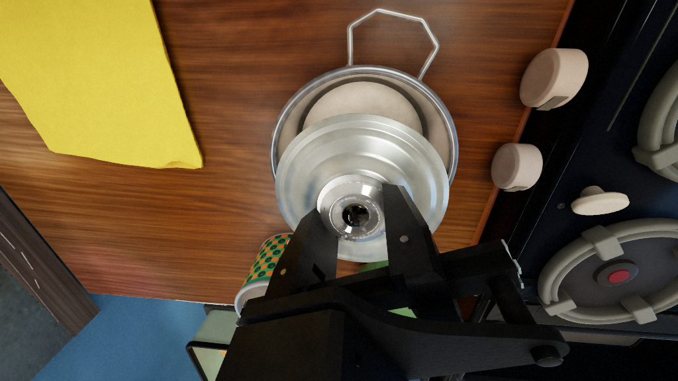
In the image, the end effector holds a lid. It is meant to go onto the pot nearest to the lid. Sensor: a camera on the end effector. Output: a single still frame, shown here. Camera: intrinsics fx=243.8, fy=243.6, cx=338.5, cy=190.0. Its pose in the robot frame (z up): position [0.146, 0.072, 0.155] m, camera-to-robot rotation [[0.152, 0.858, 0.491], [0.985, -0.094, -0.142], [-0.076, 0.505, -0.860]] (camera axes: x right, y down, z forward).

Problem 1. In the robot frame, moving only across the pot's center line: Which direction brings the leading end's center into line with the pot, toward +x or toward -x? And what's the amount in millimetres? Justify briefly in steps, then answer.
Move to the right ≈ 1.4 mm, along [0.12, 0.99, 0.00]
Move away from the viewer ≈ -14.7 mm, along [0.99, -0.12, 0.00]
x: 1.4 × 0.12 + -14.7 × 0.99 = -14.4 mm
Answer: -x, 14.4 mm
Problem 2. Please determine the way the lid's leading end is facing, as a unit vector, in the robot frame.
[0.01, 0.06, -1.00]
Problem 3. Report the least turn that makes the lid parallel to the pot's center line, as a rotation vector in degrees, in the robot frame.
[-4, 1, 0]
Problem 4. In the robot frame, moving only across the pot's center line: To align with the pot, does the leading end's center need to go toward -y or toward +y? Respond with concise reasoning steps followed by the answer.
Move to the right ≈ 1.4 mm, along [0.12, 0.99, 0.00]
Move away from the viewer ≈ -14.7 mm, along [0.99, -0.12, 0.00]
y: 1.4 × 0.99 + -14.7 × -0.12 = 3.1 mm
Answer: +y
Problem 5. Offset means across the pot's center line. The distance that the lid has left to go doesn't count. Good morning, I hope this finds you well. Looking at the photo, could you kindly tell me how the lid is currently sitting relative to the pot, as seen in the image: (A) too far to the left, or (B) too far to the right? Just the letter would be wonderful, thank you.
A
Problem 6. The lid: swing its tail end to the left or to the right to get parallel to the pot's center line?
Right
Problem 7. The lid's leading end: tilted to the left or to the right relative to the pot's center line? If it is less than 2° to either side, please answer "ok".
Right
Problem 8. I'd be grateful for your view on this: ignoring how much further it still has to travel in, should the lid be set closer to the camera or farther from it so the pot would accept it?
closer
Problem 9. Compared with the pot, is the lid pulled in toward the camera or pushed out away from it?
Pushed out
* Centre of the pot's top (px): (360, 169)
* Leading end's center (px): (357, 198)
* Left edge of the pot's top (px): (269, 169)
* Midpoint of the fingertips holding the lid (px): (358, 213)
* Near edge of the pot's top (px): (361, 64)
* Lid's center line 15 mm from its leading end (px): (355, 215)
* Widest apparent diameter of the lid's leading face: 172 px
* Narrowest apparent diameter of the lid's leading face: 147 px
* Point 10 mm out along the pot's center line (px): (360, 177)
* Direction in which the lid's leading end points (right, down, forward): [0.14, -0.50, 0.85]
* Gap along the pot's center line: 6.3 mm
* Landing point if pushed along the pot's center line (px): (358, 192)
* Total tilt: 4°
